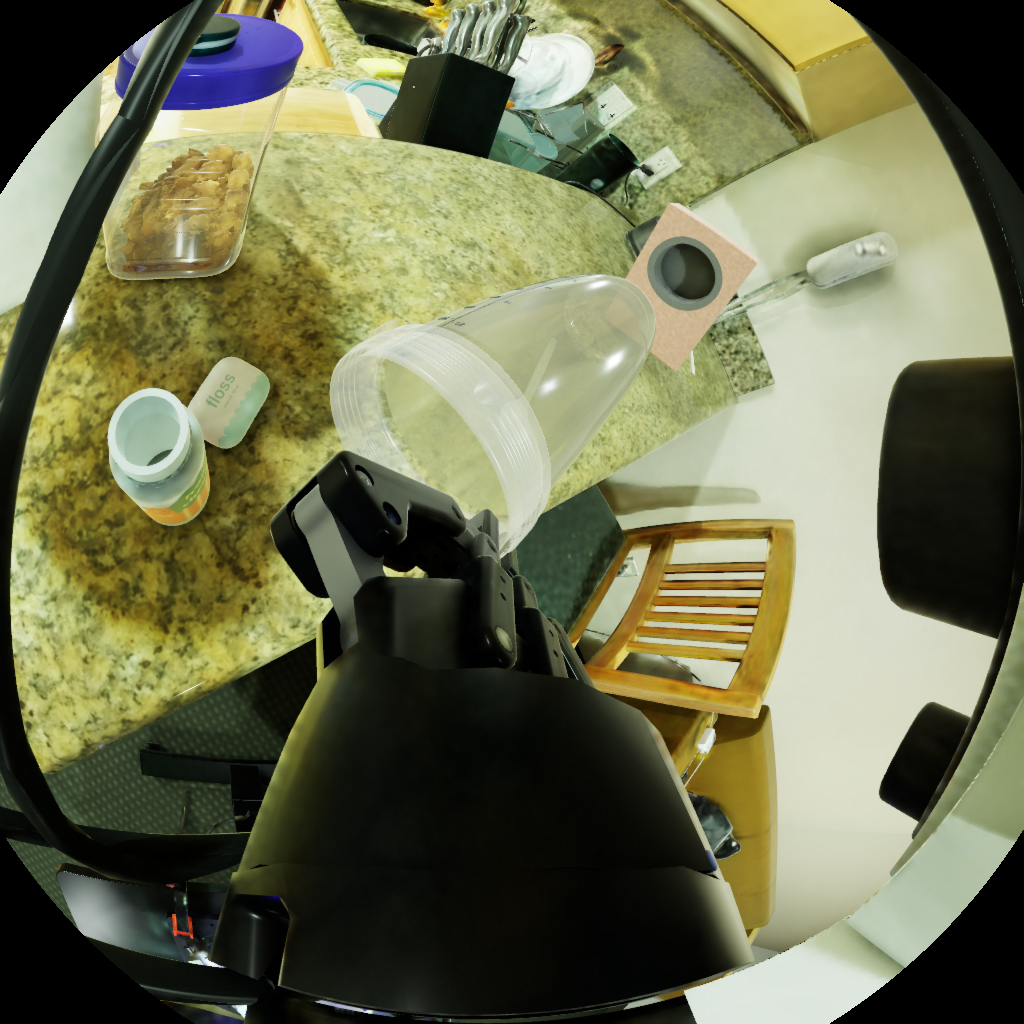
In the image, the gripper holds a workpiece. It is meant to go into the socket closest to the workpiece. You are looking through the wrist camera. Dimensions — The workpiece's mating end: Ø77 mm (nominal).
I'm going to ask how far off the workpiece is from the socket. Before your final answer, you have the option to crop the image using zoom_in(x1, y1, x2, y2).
zoom_in(220, 120, 770, 670)
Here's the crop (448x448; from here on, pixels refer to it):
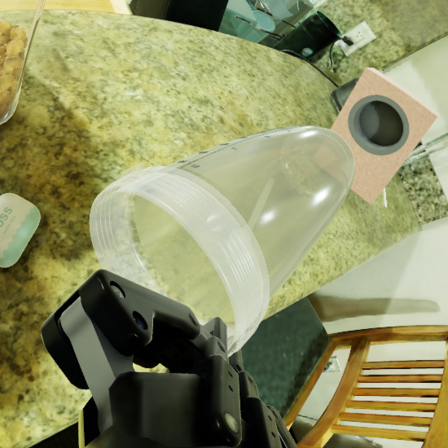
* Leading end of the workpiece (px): [319, 162]
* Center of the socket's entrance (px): [378, 125]
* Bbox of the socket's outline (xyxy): [353, 100, 403, 149]
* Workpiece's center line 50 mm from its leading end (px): [292, 180]
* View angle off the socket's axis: 15 deg
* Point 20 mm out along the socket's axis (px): [375, 127]
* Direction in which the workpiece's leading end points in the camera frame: [0.58, -0.61, 0.54]
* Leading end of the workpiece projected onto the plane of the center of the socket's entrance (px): [383, 123]
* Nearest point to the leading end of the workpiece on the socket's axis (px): [310, 165]
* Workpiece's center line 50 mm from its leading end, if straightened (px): [294, 178]
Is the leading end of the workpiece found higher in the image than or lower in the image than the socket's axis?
Higher
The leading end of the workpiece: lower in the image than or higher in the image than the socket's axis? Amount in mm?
Higher, 6 mm
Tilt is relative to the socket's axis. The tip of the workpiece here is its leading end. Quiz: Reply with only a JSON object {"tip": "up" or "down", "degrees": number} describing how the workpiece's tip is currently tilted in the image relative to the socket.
{"tip": "up", "degrees": 2}
